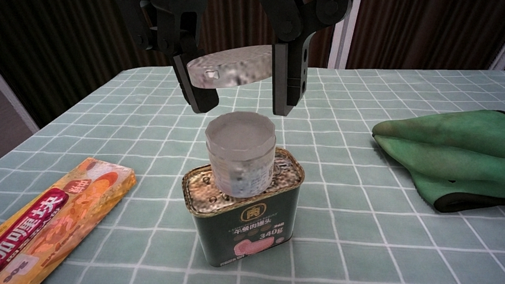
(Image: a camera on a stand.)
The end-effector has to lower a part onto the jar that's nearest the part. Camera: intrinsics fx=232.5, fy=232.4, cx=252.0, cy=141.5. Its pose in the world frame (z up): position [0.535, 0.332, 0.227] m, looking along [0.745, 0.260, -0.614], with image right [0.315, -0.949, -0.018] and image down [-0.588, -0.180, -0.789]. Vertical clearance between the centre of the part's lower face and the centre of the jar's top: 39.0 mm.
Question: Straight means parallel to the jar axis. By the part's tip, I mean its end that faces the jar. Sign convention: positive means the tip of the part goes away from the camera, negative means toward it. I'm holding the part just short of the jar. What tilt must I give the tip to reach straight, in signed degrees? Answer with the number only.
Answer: 9
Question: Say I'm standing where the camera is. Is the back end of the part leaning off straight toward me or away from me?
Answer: Away
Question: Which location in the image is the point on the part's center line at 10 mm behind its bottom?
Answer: (234, 56)
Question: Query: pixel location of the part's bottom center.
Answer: (237, 73)
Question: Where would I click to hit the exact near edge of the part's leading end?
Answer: (237, 86)
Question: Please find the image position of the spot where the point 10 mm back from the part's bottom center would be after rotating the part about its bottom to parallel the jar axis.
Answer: (236, 56)
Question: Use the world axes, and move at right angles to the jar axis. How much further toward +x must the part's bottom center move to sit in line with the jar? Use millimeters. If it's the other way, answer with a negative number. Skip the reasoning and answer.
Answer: -0.6
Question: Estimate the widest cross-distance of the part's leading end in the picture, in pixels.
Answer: 93
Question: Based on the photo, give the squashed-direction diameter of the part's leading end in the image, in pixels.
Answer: 21
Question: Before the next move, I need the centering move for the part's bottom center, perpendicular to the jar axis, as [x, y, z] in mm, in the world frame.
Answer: [-0.6, 0.0, 0.0]
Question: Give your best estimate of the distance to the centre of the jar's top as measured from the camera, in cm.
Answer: 16.1 cm
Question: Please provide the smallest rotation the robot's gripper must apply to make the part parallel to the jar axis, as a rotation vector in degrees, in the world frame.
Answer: [10, -6, 0]
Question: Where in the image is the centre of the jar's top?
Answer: (240, 128)
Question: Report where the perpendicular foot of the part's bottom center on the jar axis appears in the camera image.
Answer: (237, 74)
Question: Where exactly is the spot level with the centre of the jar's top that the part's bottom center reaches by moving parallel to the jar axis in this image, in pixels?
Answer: (240, 128)
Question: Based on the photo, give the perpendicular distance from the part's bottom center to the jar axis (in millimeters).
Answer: 0.6
